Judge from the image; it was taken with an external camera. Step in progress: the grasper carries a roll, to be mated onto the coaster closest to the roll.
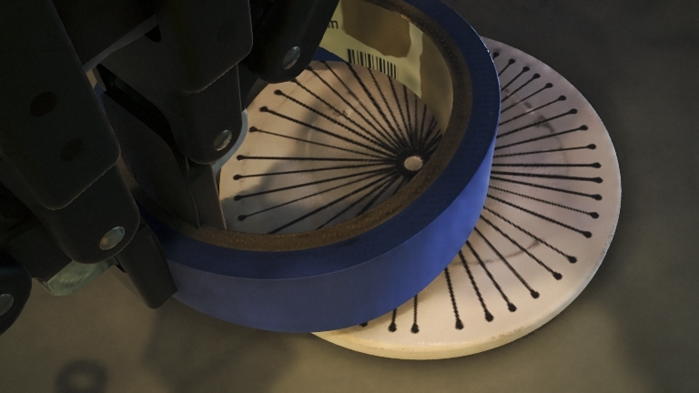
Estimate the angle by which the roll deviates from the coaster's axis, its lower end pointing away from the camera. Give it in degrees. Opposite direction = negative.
-0.4

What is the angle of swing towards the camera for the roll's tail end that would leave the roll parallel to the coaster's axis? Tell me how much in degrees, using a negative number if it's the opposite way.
0.4

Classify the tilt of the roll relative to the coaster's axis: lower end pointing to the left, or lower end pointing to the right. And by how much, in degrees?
0.0°

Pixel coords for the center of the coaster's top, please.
(414, 161)

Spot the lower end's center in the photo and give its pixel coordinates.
(302, 162)

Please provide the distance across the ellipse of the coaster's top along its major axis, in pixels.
404 px

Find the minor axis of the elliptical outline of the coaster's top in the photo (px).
321 px

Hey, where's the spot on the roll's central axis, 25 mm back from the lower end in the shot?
(288, 93)

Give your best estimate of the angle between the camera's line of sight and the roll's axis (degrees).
38.9°

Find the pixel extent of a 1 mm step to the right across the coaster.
3.8

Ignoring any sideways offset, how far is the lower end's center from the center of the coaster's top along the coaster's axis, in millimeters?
5.6 mm

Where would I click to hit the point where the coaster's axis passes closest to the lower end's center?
(415, 148)

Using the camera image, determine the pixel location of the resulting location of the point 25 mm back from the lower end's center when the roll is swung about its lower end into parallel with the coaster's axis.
(288, 94)

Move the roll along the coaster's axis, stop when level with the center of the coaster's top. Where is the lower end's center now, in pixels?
(305, 175)
